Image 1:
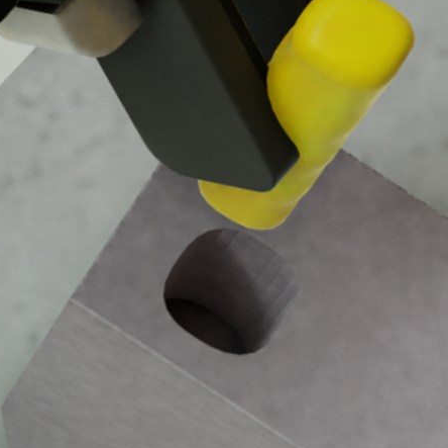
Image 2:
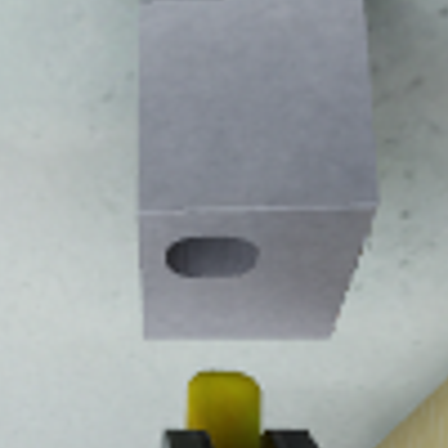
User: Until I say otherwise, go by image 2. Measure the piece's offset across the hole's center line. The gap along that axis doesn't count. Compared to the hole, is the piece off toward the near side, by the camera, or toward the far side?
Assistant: Toward the near side, 5.9 mm.
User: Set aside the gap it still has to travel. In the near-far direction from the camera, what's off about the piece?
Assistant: It's too near the camera.
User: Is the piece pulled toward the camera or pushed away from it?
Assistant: pulled
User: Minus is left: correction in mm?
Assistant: -1.9 mm
